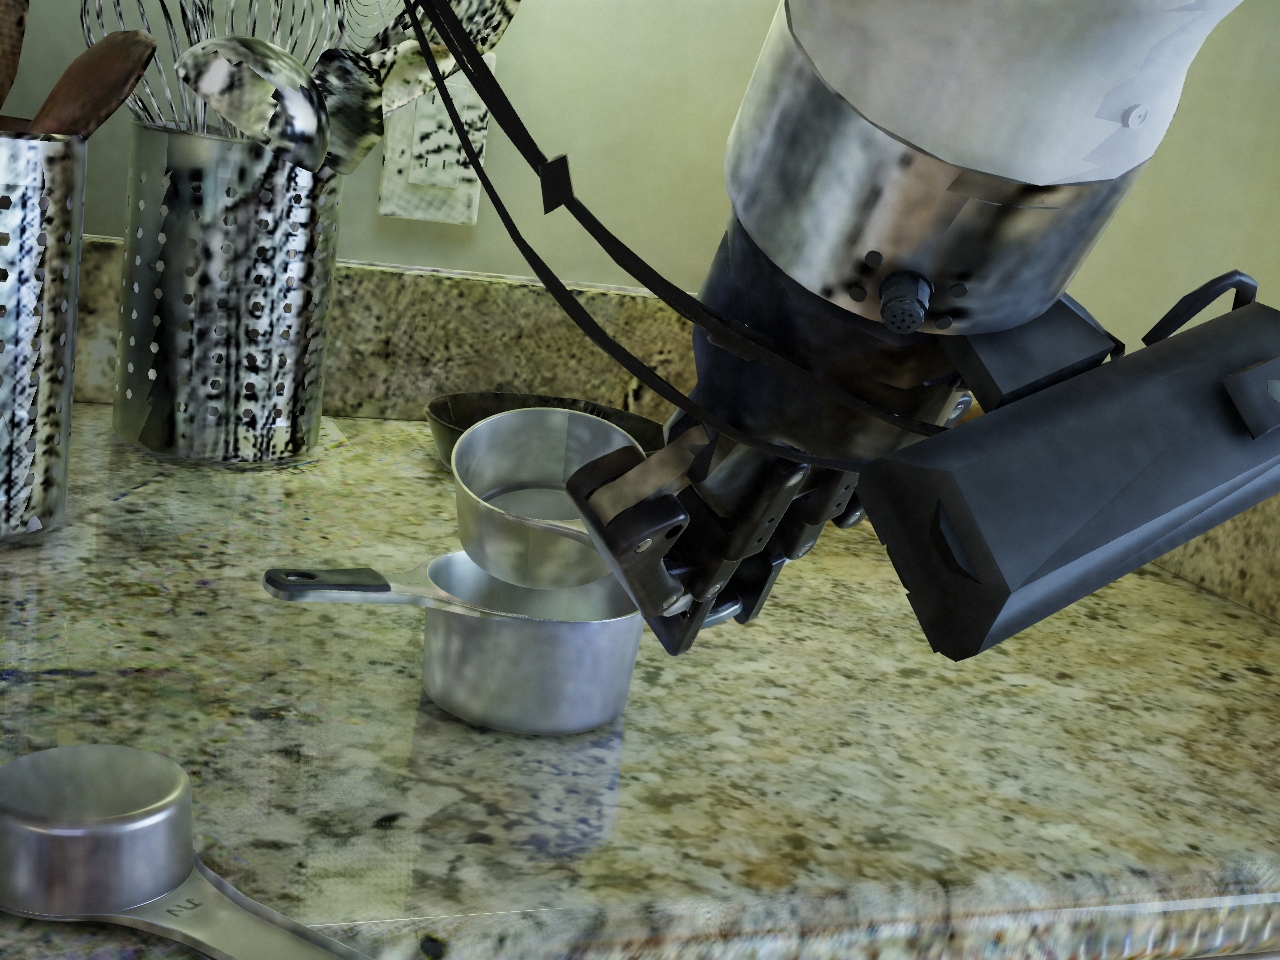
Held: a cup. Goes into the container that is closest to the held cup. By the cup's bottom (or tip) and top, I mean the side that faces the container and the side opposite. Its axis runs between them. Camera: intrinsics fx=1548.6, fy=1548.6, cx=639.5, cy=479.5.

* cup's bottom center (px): x=545, y=537
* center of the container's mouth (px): x=539, y=581
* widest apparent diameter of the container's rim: 220 px
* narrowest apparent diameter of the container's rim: 67 px
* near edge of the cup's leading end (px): x=539, y=591
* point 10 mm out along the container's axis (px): x=542, y=556
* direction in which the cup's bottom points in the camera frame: [-0.09, 0.81, 0.58]
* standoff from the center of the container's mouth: 18 mm
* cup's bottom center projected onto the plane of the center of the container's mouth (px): x=538, y=582
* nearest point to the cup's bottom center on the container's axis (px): x=545, y=536
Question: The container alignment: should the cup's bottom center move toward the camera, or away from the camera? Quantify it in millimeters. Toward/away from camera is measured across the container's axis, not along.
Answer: away, 1 mm
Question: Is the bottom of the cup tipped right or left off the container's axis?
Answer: right
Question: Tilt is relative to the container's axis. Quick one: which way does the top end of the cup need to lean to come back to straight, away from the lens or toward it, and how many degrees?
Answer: Away from the lens, 22°
